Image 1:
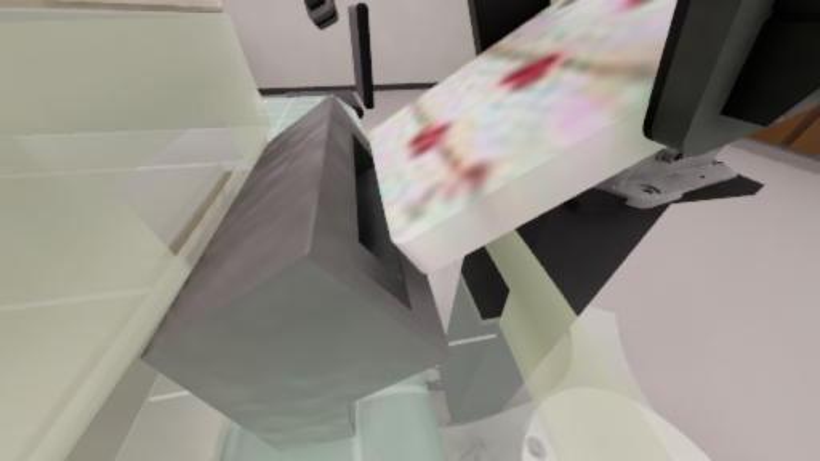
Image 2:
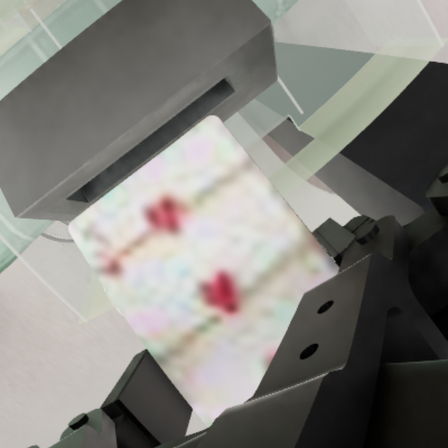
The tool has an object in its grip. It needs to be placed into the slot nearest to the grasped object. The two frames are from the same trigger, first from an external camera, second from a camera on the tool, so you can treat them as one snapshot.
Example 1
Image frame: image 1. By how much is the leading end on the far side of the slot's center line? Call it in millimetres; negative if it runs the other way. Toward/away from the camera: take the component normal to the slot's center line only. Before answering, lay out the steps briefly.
Image 1: leading end at (387, 189), slot at (371, 189)
Image 2: leading end at (141, 173), slot at (152, 144)
Let g be the gap along the axis, d the offset away from image 1's camera, and s the offset downward in image 1
s ≈ 2.4 mm
In image 1 it looks 3.7 mm out along the axis: 0.97 g + 0.25 d = 3.7
In image 2 it looks -7.8 mm across the axis (right is positive): 0.94 d - 0.34 s = -7.8
Solving: g = 5.7 mm, d = -7.4 mm
Final answer: -7.4
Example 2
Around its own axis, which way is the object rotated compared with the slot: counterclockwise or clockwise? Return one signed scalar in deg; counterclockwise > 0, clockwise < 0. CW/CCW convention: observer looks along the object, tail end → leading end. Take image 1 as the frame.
1
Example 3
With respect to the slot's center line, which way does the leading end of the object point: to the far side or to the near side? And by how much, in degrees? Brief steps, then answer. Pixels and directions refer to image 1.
Leading end at (387, 189)
50 mm back along its center line: (558, 80)
If it were straight, that would be at (560, 78)
The difference has a component of 2.4 px to the far side
At about 2.35 px/mm, that's 2.4 / 2.35 = 1.0 mm
Its tail end leans asin(1.0 / 50) = 1° that way, so its leading end points to the near side
Final answer: 1° to the near side
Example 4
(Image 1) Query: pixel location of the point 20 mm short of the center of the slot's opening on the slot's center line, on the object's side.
(427, 153)
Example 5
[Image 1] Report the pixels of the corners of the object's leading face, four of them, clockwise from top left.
(365, 134), (385, 161), (422, 278), (391, 247)
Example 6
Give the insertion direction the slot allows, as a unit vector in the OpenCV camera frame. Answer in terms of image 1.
[-0.85, 0.49, 0.21]
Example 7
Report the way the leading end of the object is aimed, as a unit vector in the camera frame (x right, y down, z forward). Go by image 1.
[-0.85, 0.50, 0.19]
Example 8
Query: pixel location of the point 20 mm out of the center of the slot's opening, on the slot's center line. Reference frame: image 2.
(188, 196)
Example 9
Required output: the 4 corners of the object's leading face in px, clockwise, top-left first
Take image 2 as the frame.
(65, 225), (209, 111), (217, 119), (83, 224)
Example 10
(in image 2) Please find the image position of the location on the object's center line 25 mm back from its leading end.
(188, 239)
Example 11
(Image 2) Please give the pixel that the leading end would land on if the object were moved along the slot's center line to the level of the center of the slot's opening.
(131, 158)
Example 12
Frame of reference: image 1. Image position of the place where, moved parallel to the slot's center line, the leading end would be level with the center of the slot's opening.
(370, 199)
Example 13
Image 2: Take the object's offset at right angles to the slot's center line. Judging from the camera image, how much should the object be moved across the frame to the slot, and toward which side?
7.8 mm toward the right
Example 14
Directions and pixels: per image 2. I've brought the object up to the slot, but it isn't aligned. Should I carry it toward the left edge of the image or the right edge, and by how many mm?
The right edge, 7.8 mm
